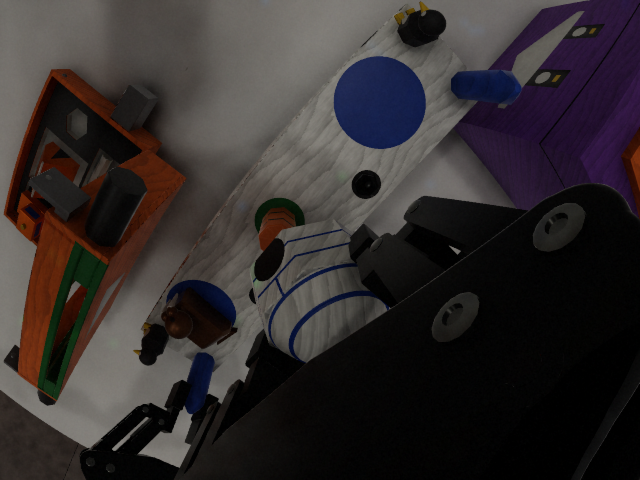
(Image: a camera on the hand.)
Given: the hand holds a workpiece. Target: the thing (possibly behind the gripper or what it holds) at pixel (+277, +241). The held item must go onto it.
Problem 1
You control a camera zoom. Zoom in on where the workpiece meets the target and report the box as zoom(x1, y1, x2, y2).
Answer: zoom(180, 180, 390, 390)
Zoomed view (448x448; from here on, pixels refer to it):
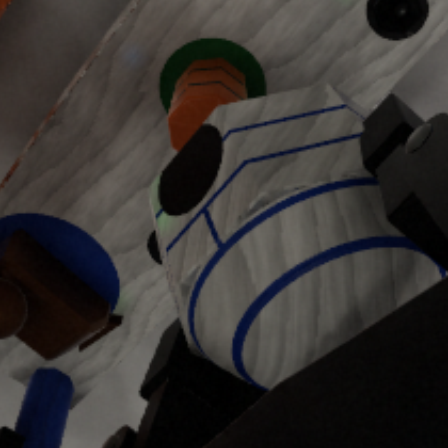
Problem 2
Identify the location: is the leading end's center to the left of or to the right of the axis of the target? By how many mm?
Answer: right, 12.3 mm
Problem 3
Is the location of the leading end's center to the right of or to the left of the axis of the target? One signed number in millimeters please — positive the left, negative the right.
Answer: -12.3
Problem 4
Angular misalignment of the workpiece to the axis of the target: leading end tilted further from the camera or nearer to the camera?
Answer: nearer
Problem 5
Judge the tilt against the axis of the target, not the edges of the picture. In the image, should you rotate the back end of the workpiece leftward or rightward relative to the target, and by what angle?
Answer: Leftward, 17.7°
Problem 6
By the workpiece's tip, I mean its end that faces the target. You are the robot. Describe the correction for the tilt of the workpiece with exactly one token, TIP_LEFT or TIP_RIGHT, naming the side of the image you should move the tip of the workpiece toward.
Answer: TIP_RIGHT
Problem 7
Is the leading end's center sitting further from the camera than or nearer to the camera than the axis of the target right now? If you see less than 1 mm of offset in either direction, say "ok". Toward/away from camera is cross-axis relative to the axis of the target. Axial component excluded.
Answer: nearer
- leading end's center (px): (277, 198)
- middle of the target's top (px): (207, 131)
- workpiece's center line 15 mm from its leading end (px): (313, 266)
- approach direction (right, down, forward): [-0.06, -0.43, 0.90]
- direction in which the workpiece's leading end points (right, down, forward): [-0.35, -0.55, 0.76]
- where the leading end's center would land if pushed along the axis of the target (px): (271, 112)
